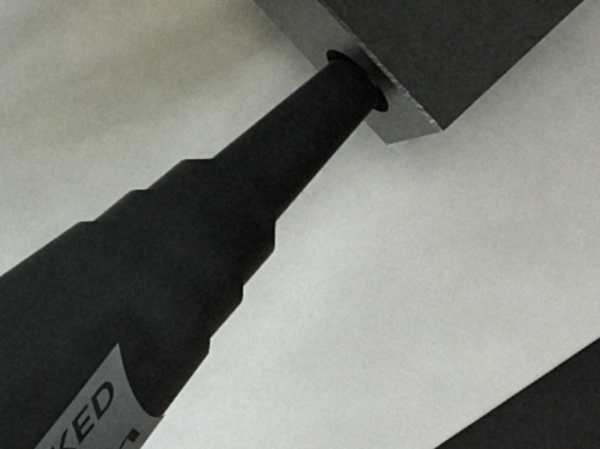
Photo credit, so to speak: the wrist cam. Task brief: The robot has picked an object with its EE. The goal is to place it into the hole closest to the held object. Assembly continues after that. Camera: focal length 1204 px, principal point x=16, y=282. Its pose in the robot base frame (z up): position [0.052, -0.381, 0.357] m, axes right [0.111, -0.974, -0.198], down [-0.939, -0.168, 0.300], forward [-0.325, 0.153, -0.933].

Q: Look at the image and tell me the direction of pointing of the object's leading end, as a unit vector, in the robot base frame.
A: [0.65, -0.56, -0.52]
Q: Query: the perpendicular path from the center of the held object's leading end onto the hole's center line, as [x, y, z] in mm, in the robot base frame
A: [-0.7, 0.1, -1.7]
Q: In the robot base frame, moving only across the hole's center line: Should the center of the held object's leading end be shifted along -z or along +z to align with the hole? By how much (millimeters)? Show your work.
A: Move down in the image ≈ 0.1 mm, along [-0.59, -0.80, 0.15]
Move farther from the camera ≈ 1.9 mm, along [-0.35, 0.08, -0.93]
z: 0.1 × 0.15 + 1.9 × -0.93 = -1.8 mm
Answer: 1.8 mm -z
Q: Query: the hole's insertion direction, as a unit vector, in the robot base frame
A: [0.73, -0.60, -0.33]
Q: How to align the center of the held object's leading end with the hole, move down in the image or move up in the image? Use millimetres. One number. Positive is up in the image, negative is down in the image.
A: -0.1
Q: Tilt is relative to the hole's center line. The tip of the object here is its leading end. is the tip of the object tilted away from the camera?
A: yes
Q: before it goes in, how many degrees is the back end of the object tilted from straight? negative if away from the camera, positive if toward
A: +12°
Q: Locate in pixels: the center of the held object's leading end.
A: x=352, y=84
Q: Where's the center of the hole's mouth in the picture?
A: x=357, y=81
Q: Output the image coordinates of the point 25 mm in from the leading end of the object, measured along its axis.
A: x=245, y=187
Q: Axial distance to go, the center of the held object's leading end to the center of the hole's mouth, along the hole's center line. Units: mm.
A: 1.4 mm
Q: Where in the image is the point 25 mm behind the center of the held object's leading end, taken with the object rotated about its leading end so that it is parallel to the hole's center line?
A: x=237, y=192
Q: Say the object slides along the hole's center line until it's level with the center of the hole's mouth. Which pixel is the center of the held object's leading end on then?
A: x=359, y=78
